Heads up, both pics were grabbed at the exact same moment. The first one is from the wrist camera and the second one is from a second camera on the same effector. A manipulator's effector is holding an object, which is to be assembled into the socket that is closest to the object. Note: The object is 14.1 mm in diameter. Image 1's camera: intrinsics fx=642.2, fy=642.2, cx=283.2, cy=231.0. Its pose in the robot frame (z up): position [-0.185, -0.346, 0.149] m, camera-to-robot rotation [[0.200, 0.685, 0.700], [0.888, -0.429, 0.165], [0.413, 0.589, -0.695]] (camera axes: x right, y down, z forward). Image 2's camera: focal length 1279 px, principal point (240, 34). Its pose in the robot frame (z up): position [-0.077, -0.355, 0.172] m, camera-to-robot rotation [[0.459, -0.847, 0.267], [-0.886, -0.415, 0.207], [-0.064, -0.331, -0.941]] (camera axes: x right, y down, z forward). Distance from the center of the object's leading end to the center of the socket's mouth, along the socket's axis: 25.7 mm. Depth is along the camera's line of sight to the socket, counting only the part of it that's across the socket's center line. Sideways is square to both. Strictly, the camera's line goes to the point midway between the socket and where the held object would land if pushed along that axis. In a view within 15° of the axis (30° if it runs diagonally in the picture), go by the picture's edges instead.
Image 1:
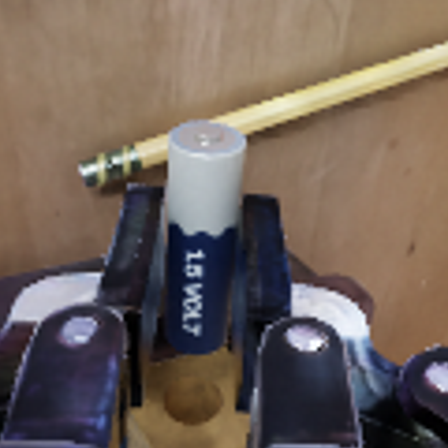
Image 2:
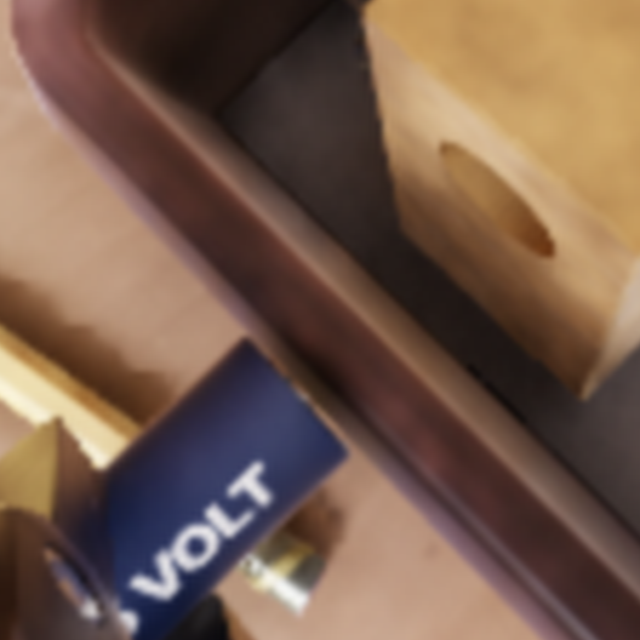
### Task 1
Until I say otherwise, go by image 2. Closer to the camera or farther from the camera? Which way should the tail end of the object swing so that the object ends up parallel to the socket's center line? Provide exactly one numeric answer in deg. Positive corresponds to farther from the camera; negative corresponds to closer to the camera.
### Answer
-2.1
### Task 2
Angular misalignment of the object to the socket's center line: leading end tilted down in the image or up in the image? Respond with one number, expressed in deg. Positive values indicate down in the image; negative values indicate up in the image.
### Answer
0.9
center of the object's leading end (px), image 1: (197, 333)
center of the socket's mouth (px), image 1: (193, 399)
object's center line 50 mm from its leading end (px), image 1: (207, 133)
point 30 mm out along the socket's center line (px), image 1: (196, 314)
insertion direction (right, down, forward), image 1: [-0.11, 0.79, 0.60]
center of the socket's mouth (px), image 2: (495, 199)
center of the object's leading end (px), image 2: (299, 392)
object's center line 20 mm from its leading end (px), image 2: (130, 552)
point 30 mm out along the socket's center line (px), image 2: (263, 425)
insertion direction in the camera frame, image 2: [0.73, -0.66, 0.18]
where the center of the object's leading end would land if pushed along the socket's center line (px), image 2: (499, 197)
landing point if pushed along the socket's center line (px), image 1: (194, 404)
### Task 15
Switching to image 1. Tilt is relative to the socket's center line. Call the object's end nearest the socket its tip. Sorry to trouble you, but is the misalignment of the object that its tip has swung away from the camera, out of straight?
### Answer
No
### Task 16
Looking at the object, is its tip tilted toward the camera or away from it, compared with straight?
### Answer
toward
